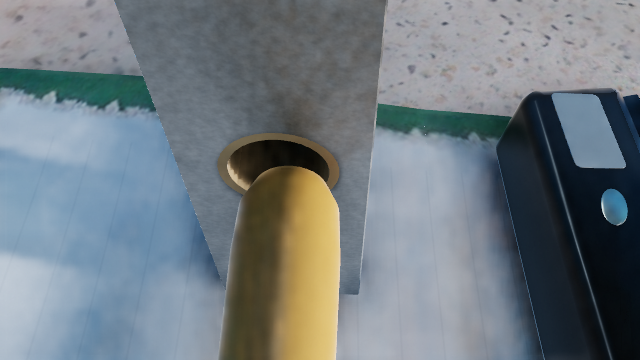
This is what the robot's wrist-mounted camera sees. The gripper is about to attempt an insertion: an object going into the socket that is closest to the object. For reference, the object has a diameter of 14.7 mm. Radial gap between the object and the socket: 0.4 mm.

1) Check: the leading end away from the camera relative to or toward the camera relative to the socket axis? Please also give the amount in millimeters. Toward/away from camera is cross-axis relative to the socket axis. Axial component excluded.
1 mm toward
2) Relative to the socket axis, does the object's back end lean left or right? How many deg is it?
0°
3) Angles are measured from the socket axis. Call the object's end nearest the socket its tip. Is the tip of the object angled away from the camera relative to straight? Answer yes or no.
yes
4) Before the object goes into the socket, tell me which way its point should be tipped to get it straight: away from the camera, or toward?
Toward
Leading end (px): x=291, y=186
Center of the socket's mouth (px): x=278, y=171
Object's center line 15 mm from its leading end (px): x=284, y=272
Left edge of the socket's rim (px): x=227, y=167
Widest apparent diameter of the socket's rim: 102 px
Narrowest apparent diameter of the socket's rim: 58 px
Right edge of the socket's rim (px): x=329, y=175
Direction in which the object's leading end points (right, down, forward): [0.03, -0.74, 0.68]
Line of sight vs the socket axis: 55°
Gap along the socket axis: 3 mm
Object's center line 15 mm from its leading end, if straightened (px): x=284, y=280
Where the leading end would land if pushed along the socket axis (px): x=292, y=169
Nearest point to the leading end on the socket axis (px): x=277, y=188
